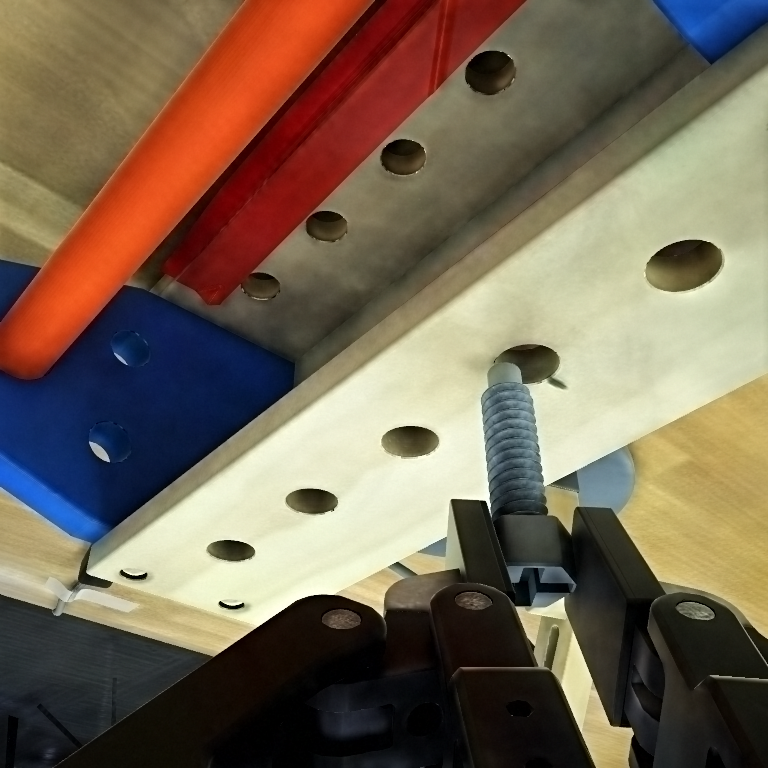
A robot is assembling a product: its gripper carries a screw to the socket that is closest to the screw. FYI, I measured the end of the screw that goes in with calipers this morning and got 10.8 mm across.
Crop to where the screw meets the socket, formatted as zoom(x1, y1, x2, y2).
zoom(390, 290, 650, 550)
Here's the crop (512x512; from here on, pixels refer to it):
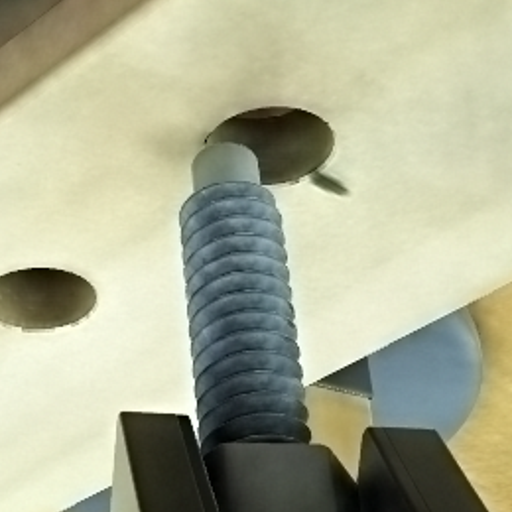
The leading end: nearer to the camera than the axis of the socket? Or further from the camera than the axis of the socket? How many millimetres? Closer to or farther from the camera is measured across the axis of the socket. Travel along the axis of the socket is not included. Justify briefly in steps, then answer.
Leading end at (223, 161), socket at (269, 148)
Gap along the axis ≈ 2.5 mm
Pushed straight in, it lands at (222, 143)
Its miss has a component of 10.1 px nearer to the camera
Scale that way ≈ 5.47 px/mm
Offset = 10.1 / 5.47 = 1.8 mm
So: 1.8 mm nearer
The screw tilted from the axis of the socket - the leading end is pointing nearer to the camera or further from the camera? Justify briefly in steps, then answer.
If it were straight, the screw would be seen about 53° from end-on
It's seen about 51° from end-on
Its back end leans 53 - 51 = 2° nearer to the camera, so its leading end points further from the camera
So: Further
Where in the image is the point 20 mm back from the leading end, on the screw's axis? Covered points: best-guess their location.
(240, 309)
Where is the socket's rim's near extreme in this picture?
(265, 108)
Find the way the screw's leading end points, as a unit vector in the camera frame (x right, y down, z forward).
[0.00, -0.78, 0.63]
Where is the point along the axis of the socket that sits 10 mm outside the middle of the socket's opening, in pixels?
(278, 221)
